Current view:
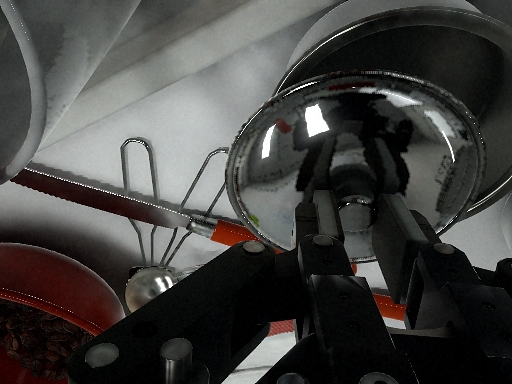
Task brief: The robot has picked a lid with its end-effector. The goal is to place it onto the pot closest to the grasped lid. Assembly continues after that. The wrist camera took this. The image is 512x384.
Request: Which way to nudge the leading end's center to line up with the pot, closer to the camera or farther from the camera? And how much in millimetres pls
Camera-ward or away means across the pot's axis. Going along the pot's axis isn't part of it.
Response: 10.8 mm closer

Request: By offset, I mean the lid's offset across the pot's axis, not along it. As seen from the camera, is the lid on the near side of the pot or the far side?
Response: far

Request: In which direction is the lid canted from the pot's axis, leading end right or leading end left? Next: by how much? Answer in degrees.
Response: 1° left

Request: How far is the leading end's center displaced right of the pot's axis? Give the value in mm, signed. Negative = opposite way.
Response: -19.3

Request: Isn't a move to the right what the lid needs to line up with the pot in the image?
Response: Yes

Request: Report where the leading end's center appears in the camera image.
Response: (350, 181)

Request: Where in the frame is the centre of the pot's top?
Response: (400, 146)

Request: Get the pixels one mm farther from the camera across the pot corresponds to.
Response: 2.2

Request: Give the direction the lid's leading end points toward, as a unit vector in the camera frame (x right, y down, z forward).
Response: [0.06, -0.69, 0.72]

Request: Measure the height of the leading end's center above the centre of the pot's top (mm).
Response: 2.6

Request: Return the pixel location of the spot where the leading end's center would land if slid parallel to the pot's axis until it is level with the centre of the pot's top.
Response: (350, 176)

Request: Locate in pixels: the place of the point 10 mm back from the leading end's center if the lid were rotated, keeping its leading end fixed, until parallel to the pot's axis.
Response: (352, 199)
